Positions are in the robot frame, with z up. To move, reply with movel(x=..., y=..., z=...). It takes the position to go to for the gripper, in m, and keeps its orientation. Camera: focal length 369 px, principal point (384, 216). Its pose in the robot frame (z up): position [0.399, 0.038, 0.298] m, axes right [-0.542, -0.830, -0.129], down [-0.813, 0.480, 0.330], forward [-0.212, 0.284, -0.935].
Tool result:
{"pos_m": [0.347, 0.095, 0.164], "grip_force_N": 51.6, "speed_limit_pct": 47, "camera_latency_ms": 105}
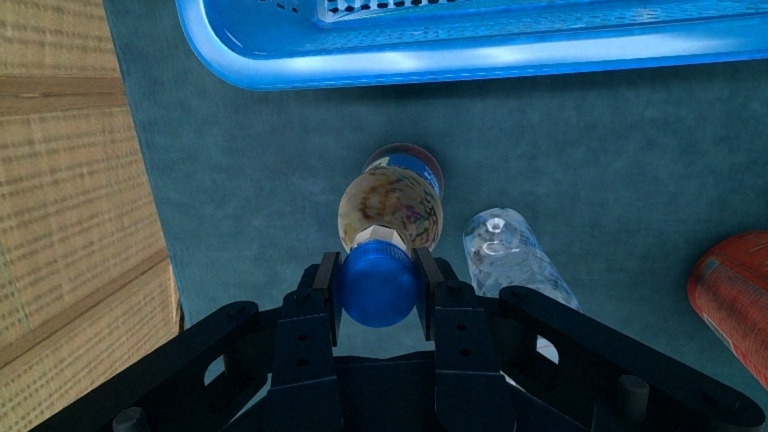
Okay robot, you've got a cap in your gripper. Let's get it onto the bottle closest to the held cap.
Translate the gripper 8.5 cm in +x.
movel(x=0.432, y=0.095, z=0.164)
